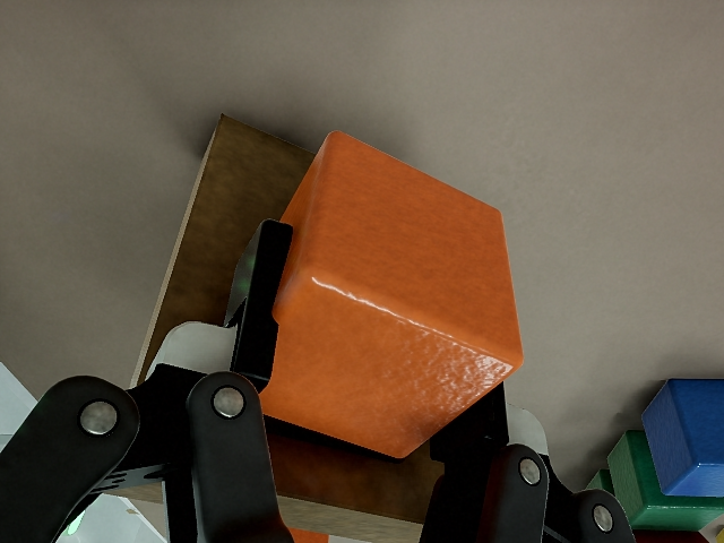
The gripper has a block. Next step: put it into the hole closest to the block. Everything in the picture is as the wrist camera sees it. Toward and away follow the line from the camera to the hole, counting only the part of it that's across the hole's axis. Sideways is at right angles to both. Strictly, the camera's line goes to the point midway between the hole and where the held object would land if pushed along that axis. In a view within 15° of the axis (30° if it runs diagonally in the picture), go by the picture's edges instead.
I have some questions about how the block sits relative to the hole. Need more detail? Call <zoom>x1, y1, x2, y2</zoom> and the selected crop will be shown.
<zoom>110, 160, 460, 510</zoom>
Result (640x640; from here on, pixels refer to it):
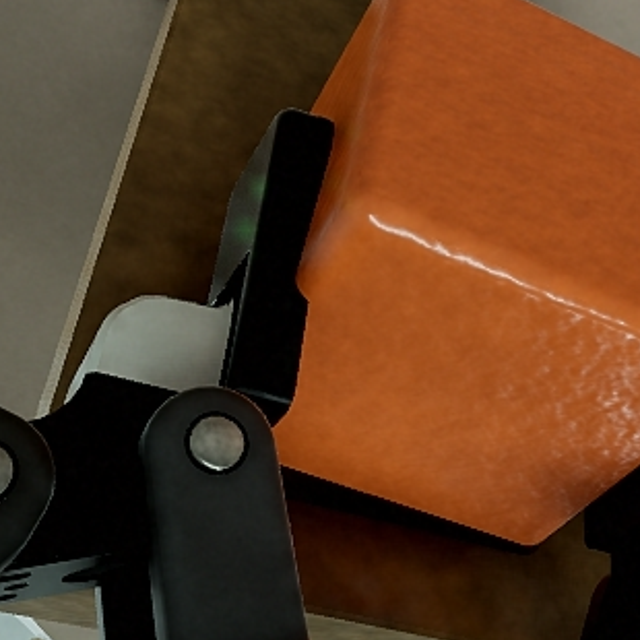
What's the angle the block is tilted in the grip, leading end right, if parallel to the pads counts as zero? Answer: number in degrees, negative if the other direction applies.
0
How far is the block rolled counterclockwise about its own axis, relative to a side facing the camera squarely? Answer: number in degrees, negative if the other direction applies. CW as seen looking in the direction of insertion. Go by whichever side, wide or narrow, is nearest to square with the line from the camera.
25
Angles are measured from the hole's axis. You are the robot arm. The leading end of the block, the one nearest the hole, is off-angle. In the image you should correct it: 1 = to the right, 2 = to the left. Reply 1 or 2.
2
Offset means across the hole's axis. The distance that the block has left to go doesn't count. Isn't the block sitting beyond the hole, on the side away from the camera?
No
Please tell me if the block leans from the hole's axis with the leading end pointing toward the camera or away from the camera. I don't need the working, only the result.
toward
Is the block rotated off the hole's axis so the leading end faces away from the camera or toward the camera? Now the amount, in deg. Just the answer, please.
toward, 4°
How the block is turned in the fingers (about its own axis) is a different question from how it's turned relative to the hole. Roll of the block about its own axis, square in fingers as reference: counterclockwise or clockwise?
clockwise
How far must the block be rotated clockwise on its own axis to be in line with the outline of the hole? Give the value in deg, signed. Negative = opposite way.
-5
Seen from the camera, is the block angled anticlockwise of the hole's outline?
No
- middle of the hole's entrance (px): (395, 357)
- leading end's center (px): (394, 352)
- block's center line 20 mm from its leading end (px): (457, 275)
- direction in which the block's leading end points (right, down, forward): [-0.46, 0.61, 0.65]
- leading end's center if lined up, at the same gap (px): (407, 344)
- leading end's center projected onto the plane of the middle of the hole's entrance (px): (382, 364)
